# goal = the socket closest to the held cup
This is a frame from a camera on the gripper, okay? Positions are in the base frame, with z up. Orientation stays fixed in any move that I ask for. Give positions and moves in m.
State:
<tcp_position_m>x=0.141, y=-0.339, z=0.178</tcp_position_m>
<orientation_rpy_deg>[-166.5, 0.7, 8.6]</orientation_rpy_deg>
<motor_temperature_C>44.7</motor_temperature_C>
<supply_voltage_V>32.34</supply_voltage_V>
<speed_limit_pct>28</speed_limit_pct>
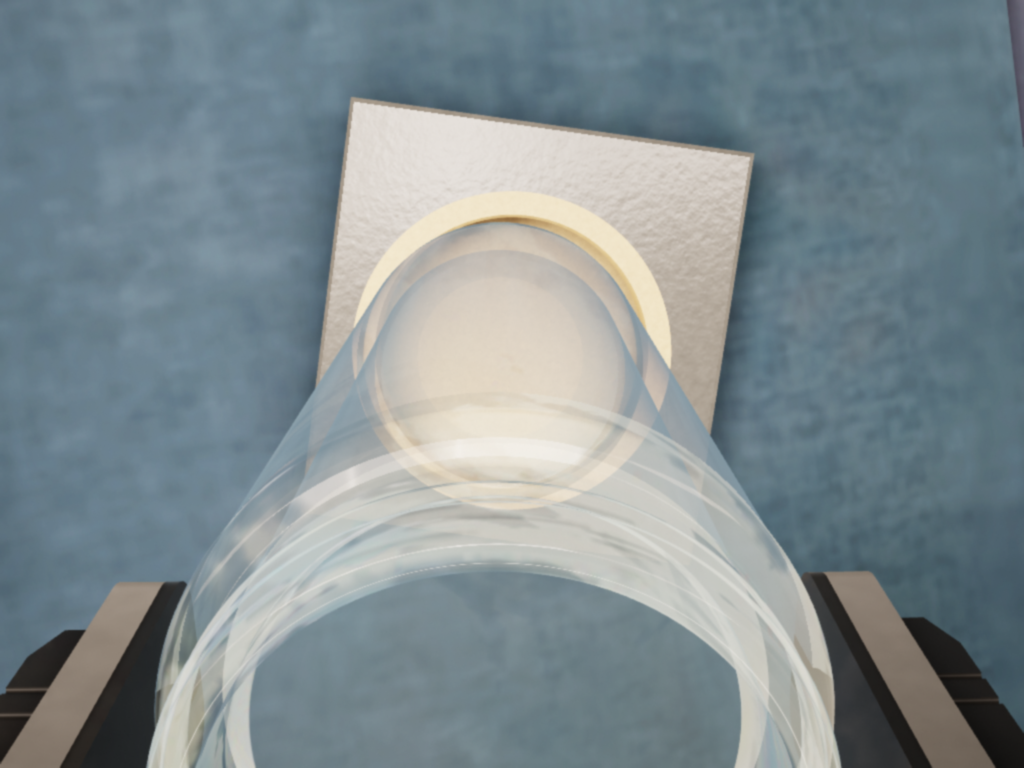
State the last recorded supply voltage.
32.34 V
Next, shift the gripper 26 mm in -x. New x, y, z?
x=0.115, y=-0.339, z=0.178
